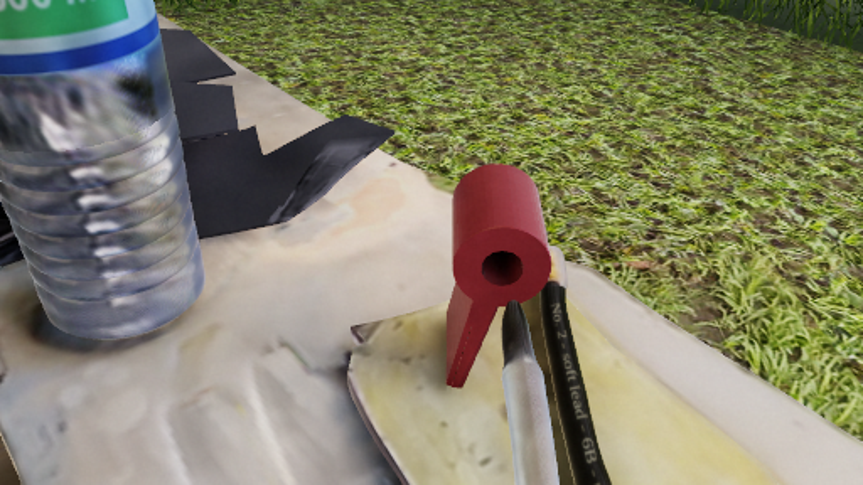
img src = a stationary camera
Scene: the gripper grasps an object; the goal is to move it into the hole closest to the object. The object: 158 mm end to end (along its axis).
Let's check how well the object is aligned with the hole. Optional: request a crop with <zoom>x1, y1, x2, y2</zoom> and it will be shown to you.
<zoom>340, 200, 570, 430</zoom>
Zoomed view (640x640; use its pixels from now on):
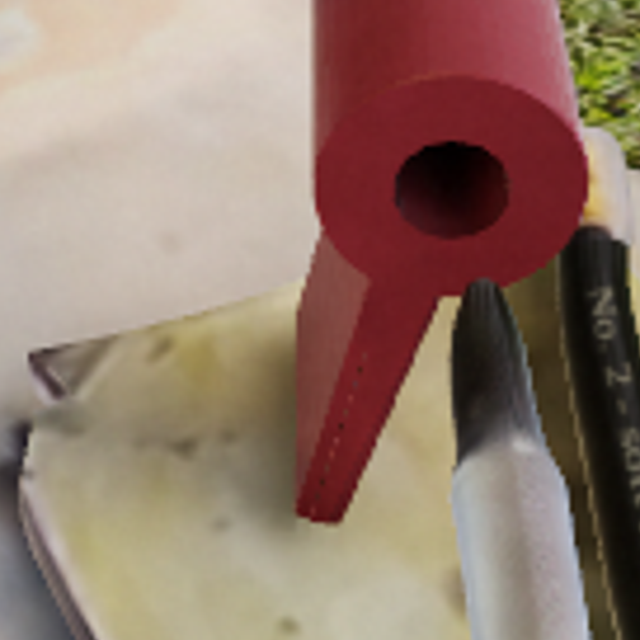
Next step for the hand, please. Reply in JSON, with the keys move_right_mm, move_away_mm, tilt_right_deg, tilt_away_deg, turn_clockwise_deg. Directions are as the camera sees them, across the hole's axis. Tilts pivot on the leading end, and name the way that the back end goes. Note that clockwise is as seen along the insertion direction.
{"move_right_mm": -2.1, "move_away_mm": 1.7, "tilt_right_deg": 0, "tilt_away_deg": -9, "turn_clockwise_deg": 0}
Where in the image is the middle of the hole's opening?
(451, 191)
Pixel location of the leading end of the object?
(482, 288)
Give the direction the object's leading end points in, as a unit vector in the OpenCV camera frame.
[-0.01, -0.68, 0.73]
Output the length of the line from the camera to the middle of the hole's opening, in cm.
21.8 cm
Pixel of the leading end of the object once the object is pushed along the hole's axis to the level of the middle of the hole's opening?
(469, 176)
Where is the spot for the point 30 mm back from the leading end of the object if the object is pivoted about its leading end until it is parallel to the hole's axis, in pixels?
(507, 512)
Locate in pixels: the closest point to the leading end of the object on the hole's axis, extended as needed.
(462, 304)
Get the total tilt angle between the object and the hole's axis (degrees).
9 degrees
